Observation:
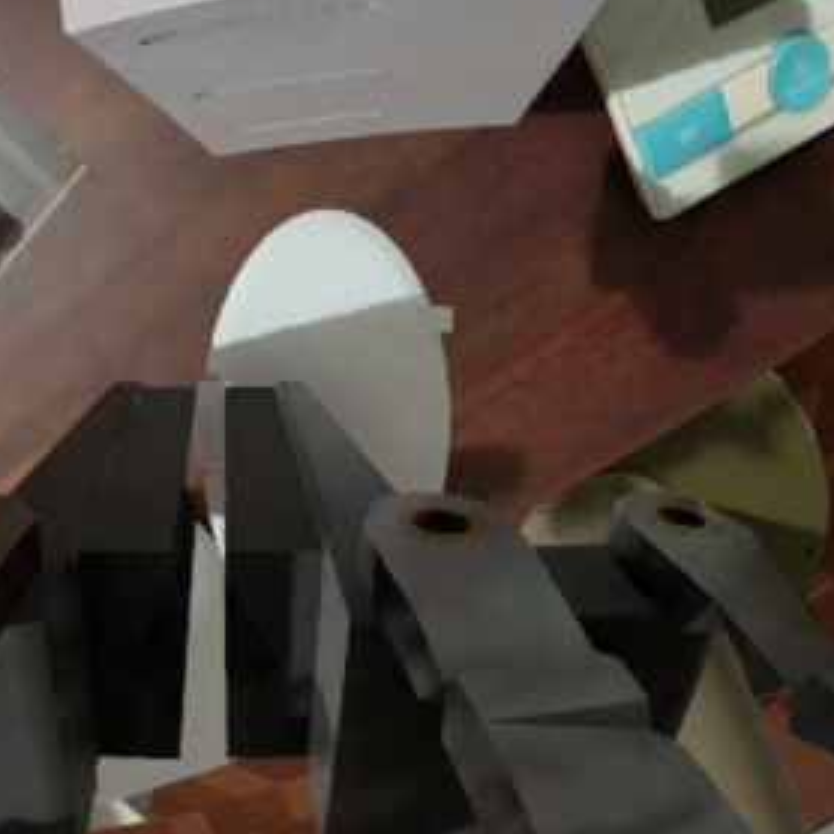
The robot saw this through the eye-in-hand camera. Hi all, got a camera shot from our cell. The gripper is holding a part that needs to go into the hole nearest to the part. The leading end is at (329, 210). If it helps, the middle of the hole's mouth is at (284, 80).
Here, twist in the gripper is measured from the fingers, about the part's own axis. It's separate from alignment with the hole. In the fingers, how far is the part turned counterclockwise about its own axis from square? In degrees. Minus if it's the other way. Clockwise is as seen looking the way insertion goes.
+7.2
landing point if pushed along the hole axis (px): (310, 74)
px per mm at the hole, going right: 6.2
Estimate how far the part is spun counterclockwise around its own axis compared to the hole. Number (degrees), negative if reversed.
-5.7
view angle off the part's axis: 74.4 degrees
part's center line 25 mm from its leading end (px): (327, 367)
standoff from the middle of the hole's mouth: 22.8 mm
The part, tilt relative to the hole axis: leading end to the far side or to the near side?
far side
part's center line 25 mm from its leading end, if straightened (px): (347, 367)
